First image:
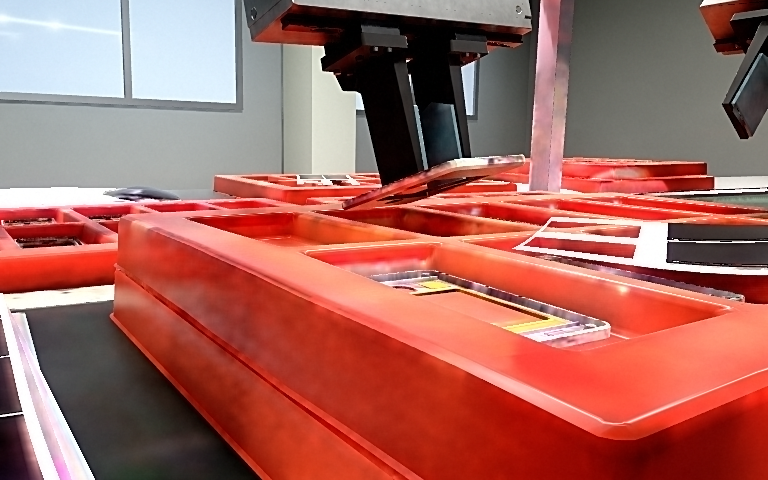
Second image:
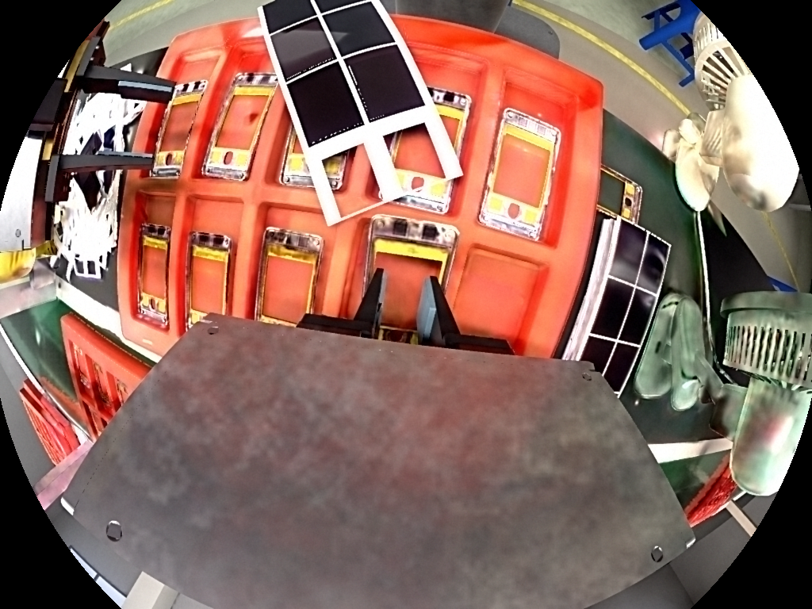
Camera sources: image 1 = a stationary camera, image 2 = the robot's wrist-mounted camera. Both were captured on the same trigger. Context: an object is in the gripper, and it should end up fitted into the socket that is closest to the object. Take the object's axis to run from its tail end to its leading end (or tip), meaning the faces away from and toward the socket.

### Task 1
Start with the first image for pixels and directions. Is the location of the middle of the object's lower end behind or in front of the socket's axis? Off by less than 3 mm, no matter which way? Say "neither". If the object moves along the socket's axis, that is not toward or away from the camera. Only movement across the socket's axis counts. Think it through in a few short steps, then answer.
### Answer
The first image: leading end at [428, 189], socket at [415, 220]
The second image: leading end at [402, 295], socket at [385, 317]
Let g be the gap along the axis, d the offset away from the first image's camera, and s the offset to the right in the first image
s ≈ 6.6 mm
In the first image it looks 15.7 mm out along the axis: 0.99 g + 0.12 d = 15.7
In the second image it looks -15.6 mm out along the axis: 0.29 g + 0.79 d - 0.55 s = -15.6
Solving: g = 18.5 mm, d = -22.0 mm
Final answer: In front

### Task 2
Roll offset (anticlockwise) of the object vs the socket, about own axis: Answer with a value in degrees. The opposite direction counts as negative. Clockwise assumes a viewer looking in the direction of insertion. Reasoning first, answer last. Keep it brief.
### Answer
Across its leading end, its midline runs from [390, 193] to [463, 186]
Matched to the socket, that would run from [388, 194] to [464, 185]
So it's rolled about 3° anticlockwise
Final answer: 3

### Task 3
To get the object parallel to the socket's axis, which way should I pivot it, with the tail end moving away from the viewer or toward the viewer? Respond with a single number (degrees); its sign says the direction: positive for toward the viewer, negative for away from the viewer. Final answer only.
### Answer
11

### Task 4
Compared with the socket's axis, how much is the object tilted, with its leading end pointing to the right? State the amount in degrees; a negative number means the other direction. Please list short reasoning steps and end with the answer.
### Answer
Leading end at [428, 189]
10 mm back along its center line: [424, 170]
If it were straight, that would be at [428, 169]
The difference has a component of 4.3 px to the left
At about 1.97 px/mm, that's 4.3 / 1.97 = 2.2 mm
Its tail end leans asin(2.2 / 10) = 13° that way, so its leading end points to the right
Final answer: 13
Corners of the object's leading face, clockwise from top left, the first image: [339, 211], [454, 170], [530, 163], [409, 203]
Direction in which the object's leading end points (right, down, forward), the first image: [0.19, 0.98, -0.06]
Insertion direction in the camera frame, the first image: [-0.02, 0.99, 0.15]
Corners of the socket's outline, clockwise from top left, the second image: [357, 215], [452, 236], [410, 402], [329, 385]
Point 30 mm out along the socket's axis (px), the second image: [381, 331]
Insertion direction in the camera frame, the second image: [0.00, -0.24, 0.97]
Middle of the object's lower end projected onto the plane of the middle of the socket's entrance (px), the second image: [403, 289]
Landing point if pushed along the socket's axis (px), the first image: [427, 225]

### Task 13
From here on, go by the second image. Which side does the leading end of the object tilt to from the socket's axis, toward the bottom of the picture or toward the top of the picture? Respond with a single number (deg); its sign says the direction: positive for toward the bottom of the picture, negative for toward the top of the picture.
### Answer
-17

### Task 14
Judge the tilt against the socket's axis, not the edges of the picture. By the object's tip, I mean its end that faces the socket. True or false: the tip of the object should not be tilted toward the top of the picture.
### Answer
True
